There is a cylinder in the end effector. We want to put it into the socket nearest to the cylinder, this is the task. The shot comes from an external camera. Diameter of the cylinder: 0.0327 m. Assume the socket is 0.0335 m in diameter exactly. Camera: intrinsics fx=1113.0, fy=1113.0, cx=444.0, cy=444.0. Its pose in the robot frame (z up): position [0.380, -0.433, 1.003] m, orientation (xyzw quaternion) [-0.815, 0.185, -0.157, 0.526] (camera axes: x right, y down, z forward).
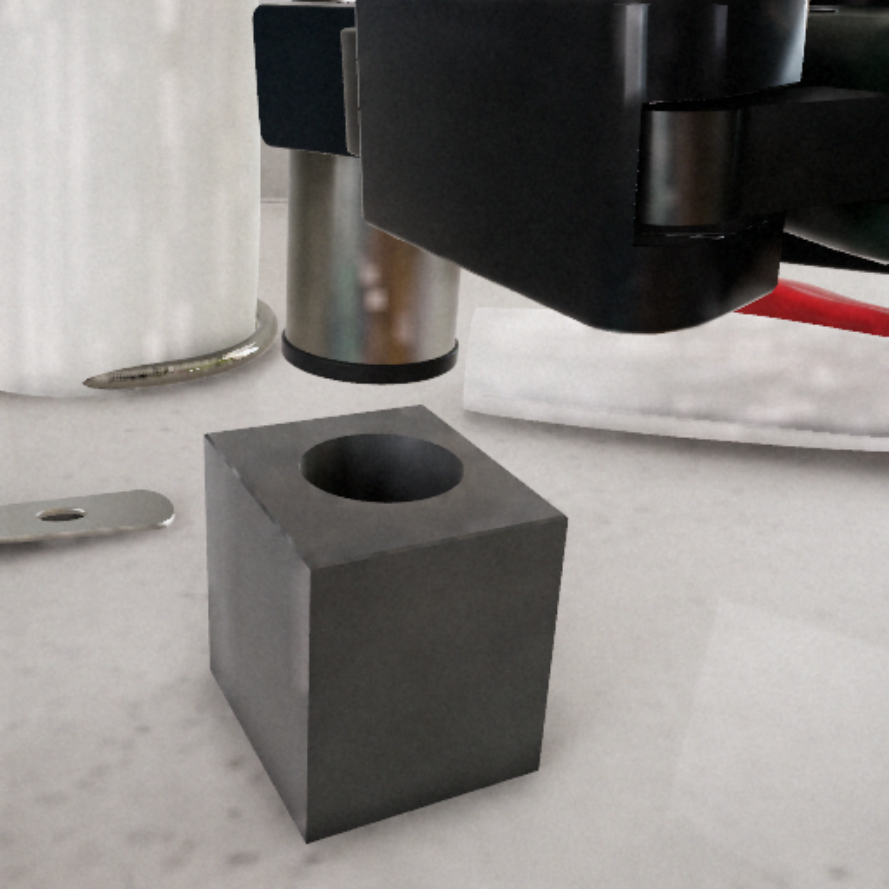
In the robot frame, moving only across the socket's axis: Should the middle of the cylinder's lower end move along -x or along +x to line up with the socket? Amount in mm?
7 mm +x
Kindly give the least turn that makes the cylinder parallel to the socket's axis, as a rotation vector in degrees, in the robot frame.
[0, -1, 0]
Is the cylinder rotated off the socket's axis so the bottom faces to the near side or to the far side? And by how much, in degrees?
0°
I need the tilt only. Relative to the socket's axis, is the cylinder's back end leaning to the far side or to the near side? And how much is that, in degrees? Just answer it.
0°
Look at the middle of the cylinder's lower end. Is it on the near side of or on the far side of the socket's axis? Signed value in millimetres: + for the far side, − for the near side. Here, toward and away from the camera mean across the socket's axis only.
-10
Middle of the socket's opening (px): x=382, y=465
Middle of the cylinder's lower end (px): x=369, y=355
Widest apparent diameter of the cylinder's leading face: 176 px
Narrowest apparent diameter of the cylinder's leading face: 57 px
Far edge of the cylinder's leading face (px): x=371, y=328
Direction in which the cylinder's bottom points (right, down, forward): [-0.07, 0.92, 0.39]
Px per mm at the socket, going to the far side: 2.0
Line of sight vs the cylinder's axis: 71°
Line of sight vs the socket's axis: 65°
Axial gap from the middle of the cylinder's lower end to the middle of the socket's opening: 27 mm
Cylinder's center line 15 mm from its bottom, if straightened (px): x=372, y=276
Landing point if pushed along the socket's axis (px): x=365, y=486
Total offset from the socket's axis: 10 mm
